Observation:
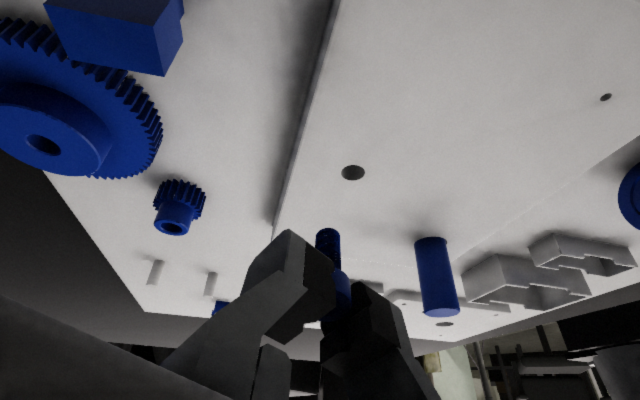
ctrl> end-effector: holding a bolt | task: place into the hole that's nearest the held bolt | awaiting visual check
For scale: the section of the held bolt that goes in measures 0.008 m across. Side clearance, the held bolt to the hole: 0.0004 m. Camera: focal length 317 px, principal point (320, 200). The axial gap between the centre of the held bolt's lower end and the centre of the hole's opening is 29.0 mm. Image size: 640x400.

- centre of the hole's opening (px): (352, 173)
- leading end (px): (327, 237)
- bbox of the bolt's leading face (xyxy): [315, 227, 340, 246]
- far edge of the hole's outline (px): (352, 180)
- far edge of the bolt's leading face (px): (328, 246)
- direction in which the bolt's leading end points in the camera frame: [0.03, -0.52, 0.85]
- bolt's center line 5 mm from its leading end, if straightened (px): (327, 250)
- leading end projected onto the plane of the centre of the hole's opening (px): (329, 170)
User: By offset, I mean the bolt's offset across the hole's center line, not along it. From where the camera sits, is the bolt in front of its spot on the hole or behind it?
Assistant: in front
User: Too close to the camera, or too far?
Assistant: Too close.
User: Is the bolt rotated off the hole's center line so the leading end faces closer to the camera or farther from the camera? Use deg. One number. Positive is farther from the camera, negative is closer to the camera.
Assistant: 23
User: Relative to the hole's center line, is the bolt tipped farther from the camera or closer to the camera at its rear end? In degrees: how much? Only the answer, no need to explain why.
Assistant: 23° closer
